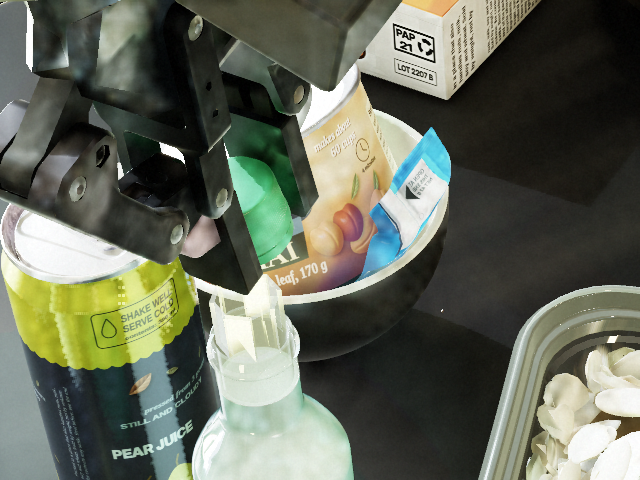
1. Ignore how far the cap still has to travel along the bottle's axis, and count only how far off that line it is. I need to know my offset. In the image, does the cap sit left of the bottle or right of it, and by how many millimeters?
Right of it, 4.2 mm
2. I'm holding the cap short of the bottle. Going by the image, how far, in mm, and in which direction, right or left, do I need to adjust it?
4.2 mm, left
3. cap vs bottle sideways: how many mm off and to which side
4.2 mm, right
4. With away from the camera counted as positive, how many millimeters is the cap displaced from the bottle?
5.0 mm
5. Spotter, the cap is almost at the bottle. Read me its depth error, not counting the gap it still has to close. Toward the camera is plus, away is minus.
-5.0 mm
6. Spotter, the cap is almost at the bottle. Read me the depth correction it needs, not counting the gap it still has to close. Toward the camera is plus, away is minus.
+5.0 mm
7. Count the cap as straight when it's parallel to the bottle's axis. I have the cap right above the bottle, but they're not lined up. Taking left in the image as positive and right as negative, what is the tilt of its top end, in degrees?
11°
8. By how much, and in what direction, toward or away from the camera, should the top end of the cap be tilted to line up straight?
4° away from the camera
